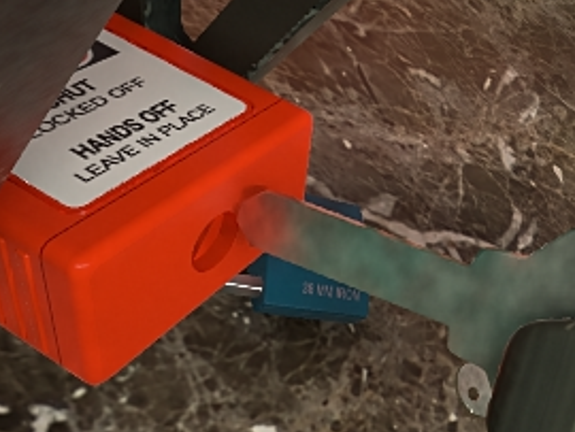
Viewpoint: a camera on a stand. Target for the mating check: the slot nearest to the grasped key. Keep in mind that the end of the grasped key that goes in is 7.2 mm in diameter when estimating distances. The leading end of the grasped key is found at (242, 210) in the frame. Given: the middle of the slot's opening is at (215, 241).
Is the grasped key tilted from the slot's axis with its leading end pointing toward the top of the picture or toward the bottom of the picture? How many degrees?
8° down
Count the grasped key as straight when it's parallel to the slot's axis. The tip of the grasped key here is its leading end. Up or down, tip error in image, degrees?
Down 8°
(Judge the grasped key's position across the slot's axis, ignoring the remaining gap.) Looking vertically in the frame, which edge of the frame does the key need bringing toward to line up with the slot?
The bottom edge
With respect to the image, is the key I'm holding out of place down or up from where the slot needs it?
up
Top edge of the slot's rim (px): (233, 212)
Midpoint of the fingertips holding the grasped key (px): (507, 376)
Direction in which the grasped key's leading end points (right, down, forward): [-0.91, -0.34, 0.21]
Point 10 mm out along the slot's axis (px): (282, 280)
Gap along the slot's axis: 1.3 mm
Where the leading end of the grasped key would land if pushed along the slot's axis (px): (233, 205)
